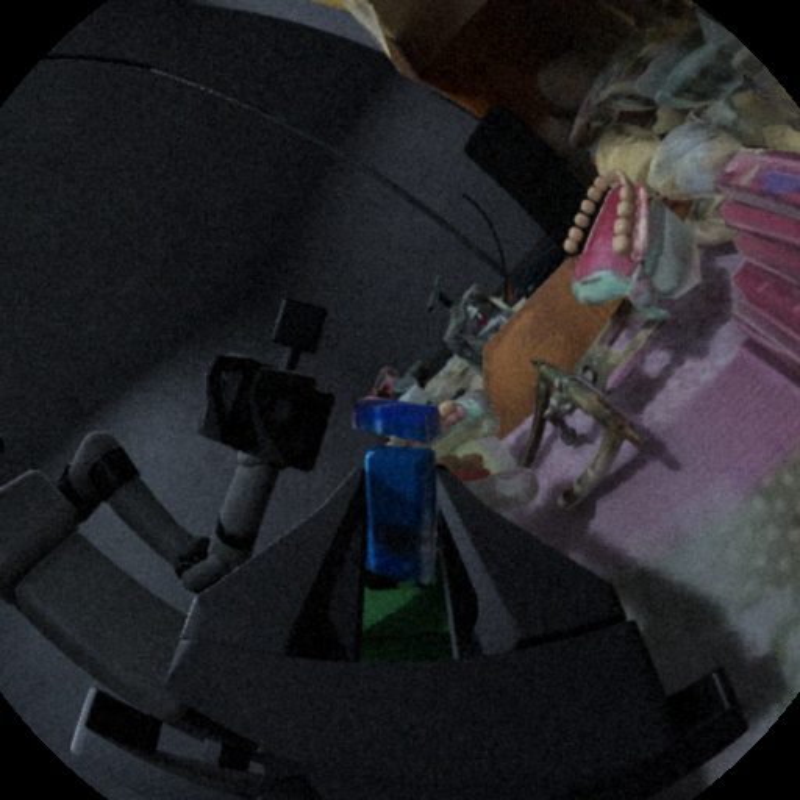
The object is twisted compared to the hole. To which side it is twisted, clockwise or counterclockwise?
Clockwise
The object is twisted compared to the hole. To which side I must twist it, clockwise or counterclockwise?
Counterclockwise
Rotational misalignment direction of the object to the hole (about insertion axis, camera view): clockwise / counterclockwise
clockwise
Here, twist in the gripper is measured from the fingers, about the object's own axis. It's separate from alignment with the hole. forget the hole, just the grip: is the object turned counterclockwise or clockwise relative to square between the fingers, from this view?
clockwise
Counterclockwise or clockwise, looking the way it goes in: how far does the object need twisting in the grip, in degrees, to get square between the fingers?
counterclockwise, 19 degrees
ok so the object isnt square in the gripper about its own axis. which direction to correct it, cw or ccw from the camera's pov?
ccw
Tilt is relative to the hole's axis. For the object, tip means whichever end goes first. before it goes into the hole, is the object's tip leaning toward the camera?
yes
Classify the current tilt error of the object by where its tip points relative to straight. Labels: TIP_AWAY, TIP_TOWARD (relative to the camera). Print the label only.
TIP_TOWARD
